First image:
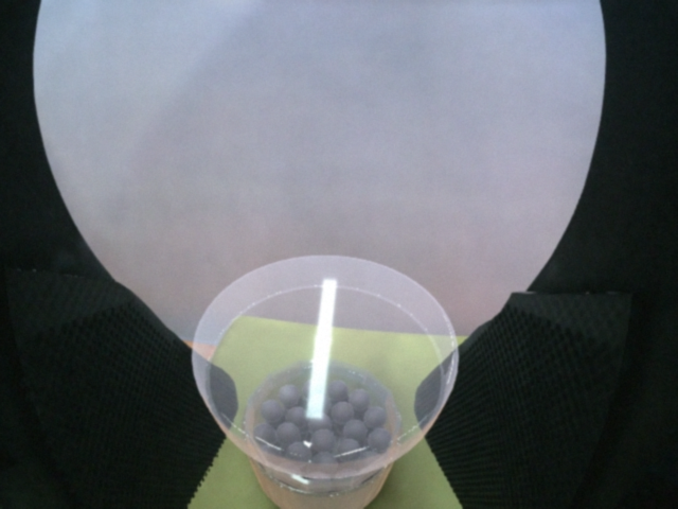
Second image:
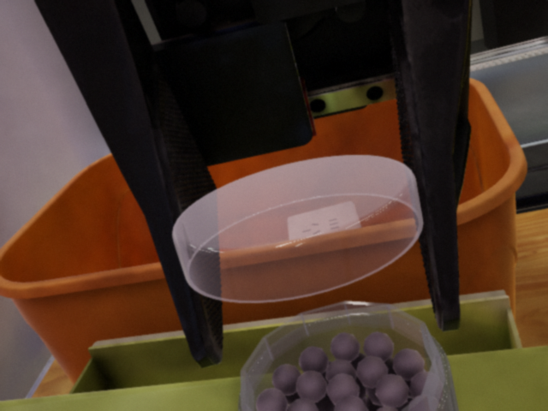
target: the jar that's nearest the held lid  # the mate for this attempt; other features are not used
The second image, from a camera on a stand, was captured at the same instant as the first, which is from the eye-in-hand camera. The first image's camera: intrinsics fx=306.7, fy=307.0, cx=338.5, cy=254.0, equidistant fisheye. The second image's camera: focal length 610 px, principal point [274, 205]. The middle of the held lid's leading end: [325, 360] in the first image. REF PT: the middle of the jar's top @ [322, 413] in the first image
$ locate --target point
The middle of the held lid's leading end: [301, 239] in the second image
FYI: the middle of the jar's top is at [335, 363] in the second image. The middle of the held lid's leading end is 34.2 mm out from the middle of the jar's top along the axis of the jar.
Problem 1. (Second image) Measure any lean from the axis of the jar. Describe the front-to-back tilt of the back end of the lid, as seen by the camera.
Leaning away from the camera

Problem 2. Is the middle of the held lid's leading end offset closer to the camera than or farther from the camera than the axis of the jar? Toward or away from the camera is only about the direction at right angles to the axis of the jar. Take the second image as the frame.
farther

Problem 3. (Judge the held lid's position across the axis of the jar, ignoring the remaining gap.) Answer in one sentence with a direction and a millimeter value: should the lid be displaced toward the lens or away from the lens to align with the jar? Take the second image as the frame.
It should be displaced 7.0 mm toward the lens.

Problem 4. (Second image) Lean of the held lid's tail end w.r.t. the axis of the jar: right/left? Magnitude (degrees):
2° right

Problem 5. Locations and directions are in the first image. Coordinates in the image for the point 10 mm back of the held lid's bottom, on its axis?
[325, 333]

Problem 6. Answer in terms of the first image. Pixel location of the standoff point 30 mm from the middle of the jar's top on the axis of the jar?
[323, 352]

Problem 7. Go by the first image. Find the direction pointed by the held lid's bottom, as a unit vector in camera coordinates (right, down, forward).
[-0.03, 0.84, 0.54]

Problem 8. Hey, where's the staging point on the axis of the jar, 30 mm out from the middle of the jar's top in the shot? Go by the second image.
[307, 268]

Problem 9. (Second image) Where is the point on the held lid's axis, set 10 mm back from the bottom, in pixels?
[291, 202]

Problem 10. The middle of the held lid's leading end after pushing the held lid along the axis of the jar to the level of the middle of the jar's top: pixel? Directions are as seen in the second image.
[332, 346]

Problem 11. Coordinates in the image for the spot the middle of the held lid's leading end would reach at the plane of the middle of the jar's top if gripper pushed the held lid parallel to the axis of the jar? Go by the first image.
[323, 430]
